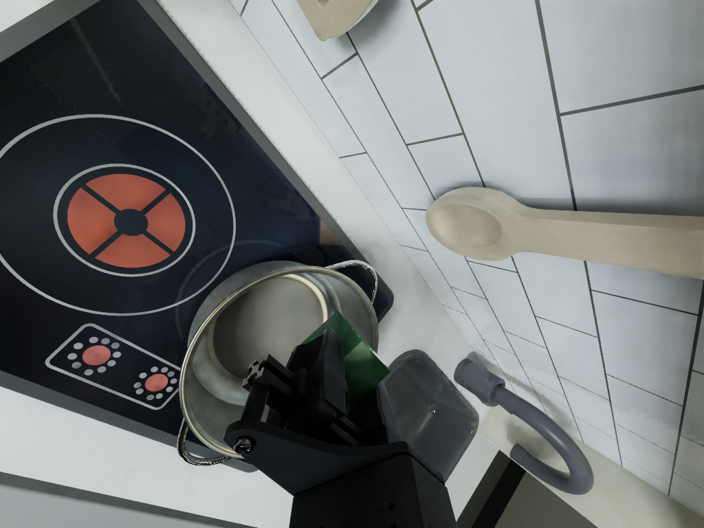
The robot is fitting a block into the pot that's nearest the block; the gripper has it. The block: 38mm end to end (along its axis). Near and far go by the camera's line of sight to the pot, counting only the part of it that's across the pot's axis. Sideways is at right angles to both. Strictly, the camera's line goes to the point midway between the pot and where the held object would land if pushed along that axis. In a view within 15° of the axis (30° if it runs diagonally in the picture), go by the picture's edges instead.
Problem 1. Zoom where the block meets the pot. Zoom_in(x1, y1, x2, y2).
zoom_in(150, 100, 510, 460)
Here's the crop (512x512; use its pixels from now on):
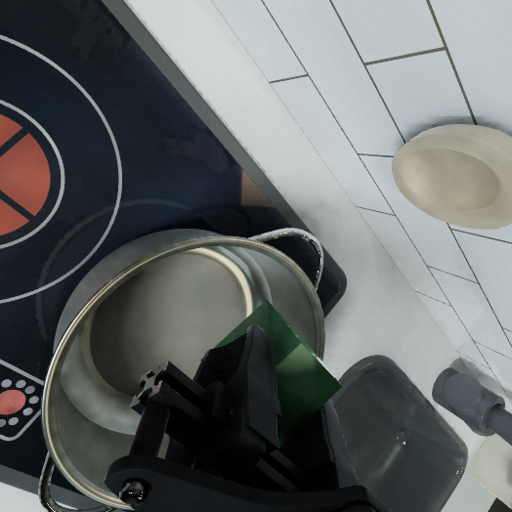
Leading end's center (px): (253, 347)
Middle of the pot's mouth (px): (210, 377)
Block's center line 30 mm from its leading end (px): (276, 389)
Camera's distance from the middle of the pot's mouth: 18.3 cm
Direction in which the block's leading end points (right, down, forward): [-0.35, -0.23, 0.91]
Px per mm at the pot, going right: 2.5
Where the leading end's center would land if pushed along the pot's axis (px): (246, 341)
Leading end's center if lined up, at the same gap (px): (215, 385)
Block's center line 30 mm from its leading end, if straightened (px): (291, 384)

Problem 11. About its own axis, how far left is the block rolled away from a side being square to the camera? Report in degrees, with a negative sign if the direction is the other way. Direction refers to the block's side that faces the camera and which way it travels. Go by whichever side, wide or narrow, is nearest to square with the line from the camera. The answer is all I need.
+14

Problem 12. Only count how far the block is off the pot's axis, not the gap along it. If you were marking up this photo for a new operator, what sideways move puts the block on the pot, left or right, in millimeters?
Left, 20.9 mm

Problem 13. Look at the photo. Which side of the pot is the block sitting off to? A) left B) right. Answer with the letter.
B

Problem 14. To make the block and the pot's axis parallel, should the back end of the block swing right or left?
Right

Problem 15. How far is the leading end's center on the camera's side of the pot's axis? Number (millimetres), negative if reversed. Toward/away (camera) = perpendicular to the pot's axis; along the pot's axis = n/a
+0.4

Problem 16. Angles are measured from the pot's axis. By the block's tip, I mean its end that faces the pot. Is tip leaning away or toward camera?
away

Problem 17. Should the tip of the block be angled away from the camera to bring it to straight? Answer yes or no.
no
